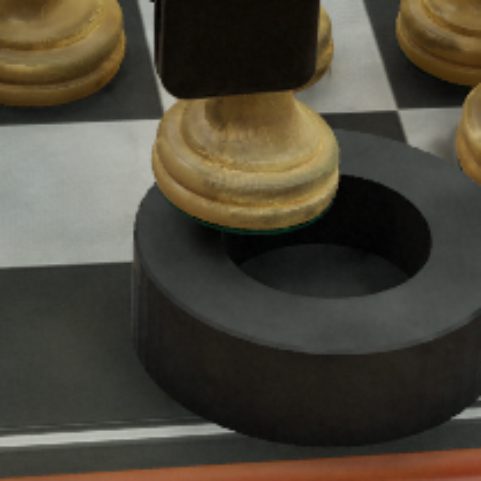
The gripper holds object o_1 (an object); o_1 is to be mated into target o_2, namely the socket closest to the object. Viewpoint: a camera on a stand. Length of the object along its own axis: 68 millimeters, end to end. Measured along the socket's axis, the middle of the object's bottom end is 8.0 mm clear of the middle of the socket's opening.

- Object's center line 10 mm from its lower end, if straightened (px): (247, 123)
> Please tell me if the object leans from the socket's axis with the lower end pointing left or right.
Left
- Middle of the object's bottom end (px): (244, 178)
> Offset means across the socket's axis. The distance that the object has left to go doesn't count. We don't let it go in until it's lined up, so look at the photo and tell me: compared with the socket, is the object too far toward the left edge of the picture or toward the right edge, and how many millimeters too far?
Toward the left edge, 12.9 mm
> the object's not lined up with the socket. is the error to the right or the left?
to the left
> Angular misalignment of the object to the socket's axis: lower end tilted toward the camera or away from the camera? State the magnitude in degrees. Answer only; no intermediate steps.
0°
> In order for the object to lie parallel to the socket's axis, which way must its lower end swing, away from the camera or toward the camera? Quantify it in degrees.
0°
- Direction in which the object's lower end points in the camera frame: [-0.15, 0.77, 0.62]
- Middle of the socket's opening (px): (325, 233)
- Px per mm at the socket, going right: 6.5
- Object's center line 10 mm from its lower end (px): (250, 124)
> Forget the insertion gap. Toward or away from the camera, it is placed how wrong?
Too far away from the camera
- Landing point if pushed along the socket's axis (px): (241, 221)
